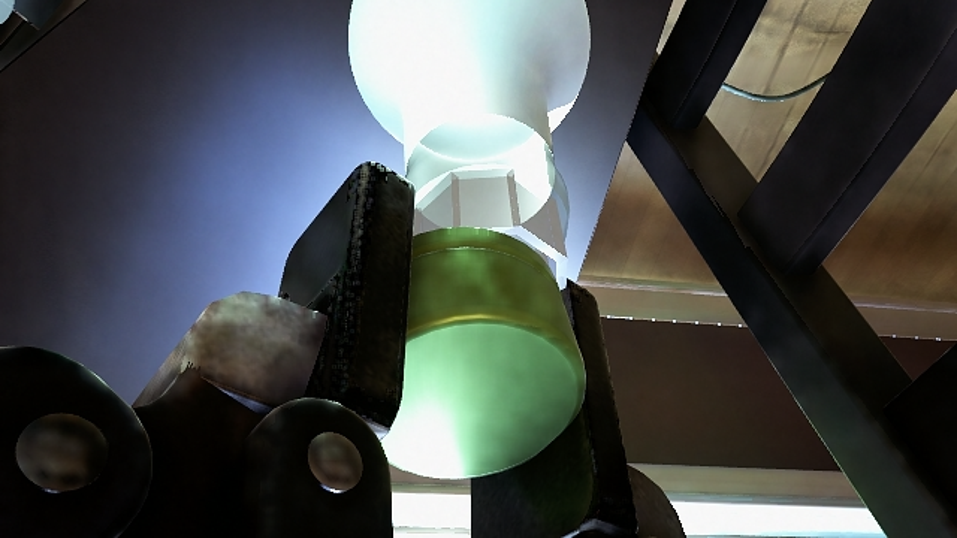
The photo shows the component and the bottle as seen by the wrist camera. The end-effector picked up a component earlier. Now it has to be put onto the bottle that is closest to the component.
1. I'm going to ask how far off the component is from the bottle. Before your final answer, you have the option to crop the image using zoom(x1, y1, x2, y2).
zoom(200, 138, 600, 538)
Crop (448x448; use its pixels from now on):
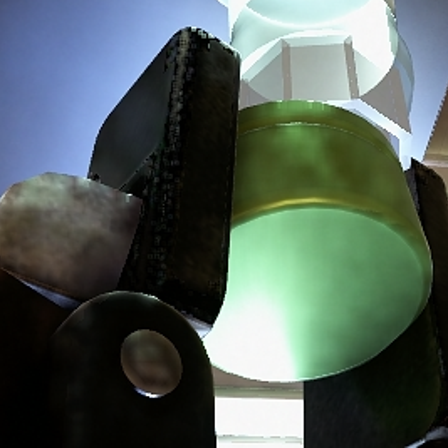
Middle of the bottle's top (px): [324, 166]
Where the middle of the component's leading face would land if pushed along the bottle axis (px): [285, 164]
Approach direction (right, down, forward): [-0.05, -0.69, 0.72]
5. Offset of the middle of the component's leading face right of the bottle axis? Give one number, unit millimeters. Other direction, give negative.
-4.7
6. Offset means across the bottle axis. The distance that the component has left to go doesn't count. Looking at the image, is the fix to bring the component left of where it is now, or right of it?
The fix is to bring it right.
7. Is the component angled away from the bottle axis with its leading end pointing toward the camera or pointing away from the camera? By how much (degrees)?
7° away
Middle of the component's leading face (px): [286, 198]
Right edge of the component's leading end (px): [403, 185]
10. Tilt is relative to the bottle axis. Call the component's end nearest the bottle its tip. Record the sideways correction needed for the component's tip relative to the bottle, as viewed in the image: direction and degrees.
Right, 5°
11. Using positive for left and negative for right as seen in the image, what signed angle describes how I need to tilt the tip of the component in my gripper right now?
-5°
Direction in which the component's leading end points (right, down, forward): [-0.12, -0.59, 0.80]
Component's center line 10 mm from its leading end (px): [295, 258]
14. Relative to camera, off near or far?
Near
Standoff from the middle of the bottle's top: 5.5 mm
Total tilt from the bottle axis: 9°
